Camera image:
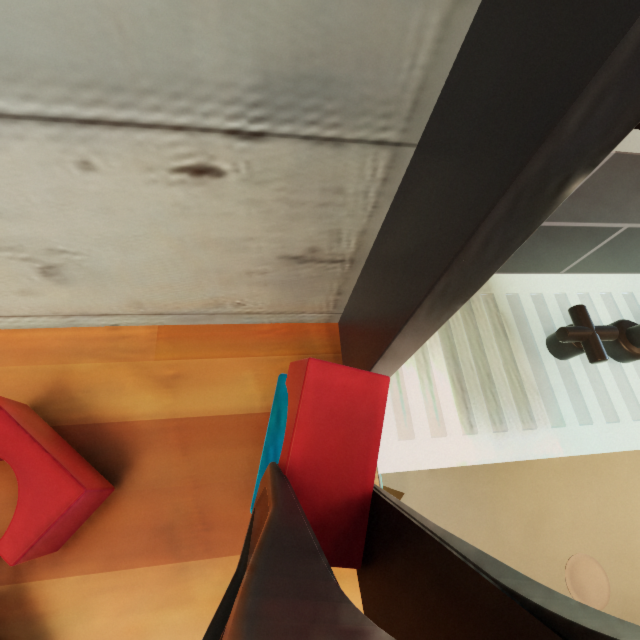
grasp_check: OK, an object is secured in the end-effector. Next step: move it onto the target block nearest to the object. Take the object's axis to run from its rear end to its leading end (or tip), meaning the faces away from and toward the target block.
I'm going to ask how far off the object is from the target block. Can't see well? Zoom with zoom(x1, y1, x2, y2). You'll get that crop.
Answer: zoom(100, 280, 440, 620)
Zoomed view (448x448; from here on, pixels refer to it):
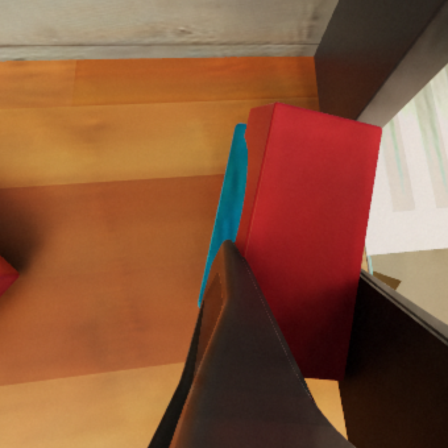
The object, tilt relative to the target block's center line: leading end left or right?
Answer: Left
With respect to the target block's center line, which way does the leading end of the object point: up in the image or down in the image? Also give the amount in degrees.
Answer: Up, 15 degrees
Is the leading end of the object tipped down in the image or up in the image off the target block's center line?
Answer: Up
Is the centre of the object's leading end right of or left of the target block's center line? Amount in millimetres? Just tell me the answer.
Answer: Right, 2.7 mm
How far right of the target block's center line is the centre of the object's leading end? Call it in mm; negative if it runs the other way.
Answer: 2.7
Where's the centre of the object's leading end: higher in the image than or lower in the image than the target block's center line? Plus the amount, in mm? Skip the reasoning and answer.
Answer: Lower, 1.7 mm
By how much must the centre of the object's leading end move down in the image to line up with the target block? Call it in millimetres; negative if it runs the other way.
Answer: -1.7
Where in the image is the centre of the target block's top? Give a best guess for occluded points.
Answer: (264, 215)
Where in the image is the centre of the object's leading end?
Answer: (276, 218)
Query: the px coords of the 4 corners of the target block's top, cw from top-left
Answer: (235, 121), (321, 137), (297, 325), (196, 309)
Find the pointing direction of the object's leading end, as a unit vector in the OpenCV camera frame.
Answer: [-0.30, 0.16, 0.94]
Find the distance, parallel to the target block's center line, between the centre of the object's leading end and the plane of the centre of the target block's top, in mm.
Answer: Hard to tell when looking along the axis: probably 6 to 22 mm. A side view would help.
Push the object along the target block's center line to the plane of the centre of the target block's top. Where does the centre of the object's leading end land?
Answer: (272, 221)
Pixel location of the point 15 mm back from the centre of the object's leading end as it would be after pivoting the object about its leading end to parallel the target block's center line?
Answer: (282, 212)
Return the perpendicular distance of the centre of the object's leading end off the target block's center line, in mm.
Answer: 3.2 mm
